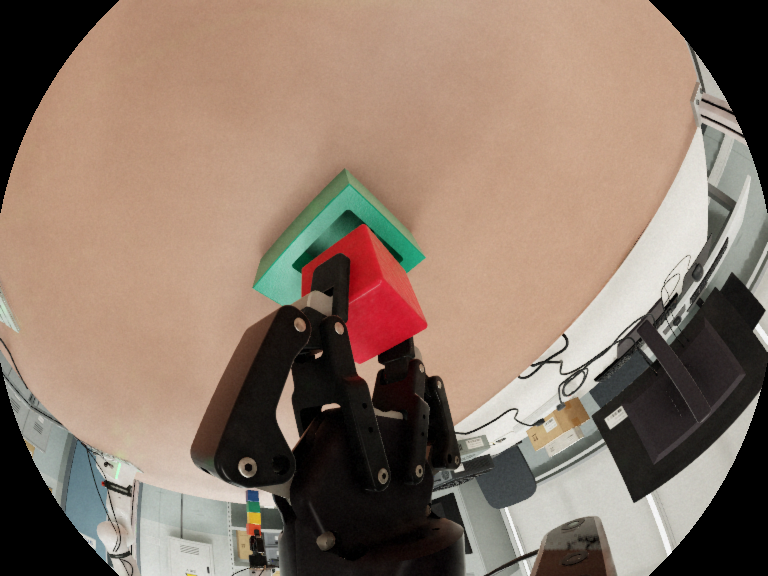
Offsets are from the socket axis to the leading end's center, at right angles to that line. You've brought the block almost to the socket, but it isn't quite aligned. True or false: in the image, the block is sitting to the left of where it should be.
False

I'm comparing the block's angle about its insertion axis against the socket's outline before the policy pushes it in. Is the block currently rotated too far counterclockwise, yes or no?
No.

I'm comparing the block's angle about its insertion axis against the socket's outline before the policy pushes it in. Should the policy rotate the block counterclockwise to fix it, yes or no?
Yes.

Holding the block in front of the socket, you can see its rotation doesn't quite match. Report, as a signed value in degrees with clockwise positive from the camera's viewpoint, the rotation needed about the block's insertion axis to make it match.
-7 degrees

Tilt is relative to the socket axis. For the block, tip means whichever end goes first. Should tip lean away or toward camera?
away

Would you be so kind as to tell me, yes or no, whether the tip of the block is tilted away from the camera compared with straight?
No
